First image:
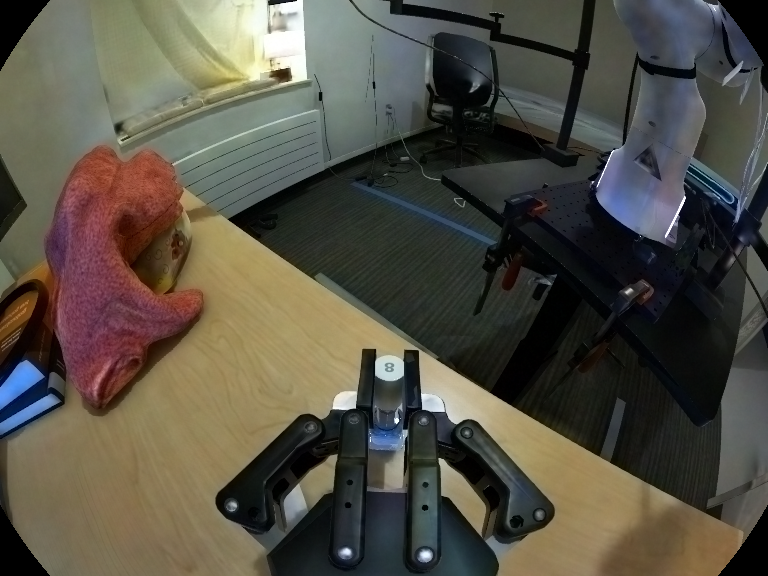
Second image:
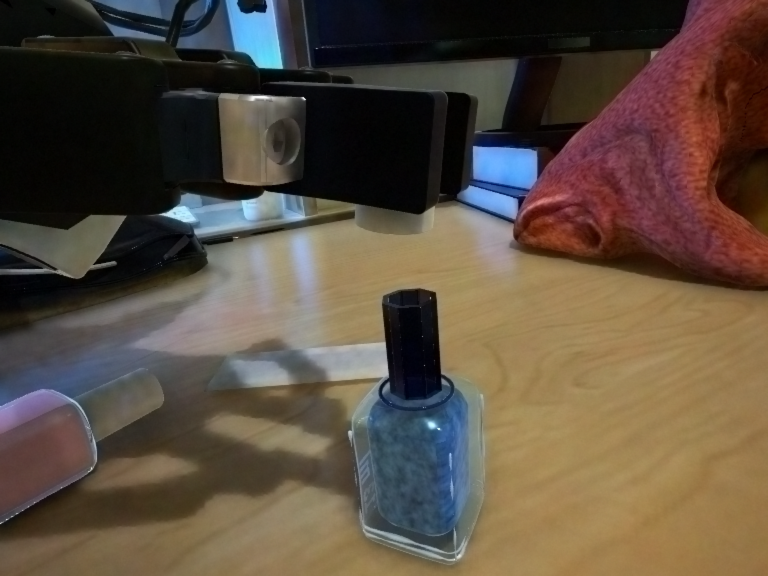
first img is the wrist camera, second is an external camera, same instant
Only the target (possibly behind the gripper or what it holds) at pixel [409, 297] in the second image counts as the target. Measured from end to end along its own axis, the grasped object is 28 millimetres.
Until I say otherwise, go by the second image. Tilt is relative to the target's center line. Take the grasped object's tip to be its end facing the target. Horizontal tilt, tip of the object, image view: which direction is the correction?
Right
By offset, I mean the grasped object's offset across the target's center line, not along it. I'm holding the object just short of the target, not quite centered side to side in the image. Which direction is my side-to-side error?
Leftward.
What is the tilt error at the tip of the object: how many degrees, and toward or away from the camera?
4.5° away from the camera
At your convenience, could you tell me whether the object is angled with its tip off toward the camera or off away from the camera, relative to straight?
Away
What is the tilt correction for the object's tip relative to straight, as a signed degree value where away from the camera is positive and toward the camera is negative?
-4.5°
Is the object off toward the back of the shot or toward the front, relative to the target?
Toward the back
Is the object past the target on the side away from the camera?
Yes
